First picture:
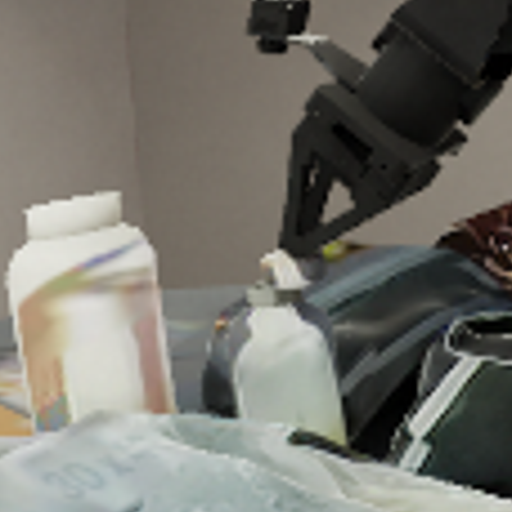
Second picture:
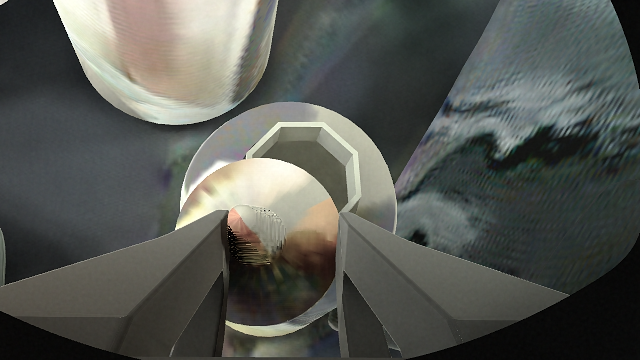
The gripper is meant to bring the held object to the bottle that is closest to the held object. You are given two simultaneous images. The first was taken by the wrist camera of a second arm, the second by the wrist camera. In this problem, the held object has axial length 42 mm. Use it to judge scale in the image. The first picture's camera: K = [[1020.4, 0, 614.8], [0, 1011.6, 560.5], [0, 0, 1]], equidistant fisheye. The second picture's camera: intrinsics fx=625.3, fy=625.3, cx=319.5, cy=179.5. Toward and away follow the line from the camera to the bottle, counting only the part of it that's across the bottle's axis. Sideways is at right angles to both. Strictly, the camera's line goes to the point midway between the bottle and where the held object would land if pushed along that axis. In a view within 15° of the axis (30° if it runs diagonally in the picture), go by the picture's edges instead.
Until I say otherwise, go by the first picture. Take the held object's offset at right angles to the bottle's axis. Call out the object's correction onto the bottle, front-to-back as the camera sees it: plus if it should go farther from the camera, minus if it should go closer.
+18.6 mm
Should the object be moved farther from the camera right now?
Yes
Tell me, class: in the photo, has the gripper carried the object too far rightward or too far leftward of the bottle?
It has carried it too far rightward.
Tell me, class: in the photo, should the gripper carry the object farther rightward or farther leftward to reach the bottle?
It should carry it farther leftward.
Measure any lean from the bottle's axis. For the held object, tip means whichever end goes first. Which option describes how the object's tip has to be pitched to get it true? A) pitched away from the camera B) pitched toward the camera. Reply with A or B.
B
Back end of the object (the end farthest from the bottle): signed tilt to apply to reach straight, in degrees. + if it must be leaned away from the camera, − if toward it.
10.5°
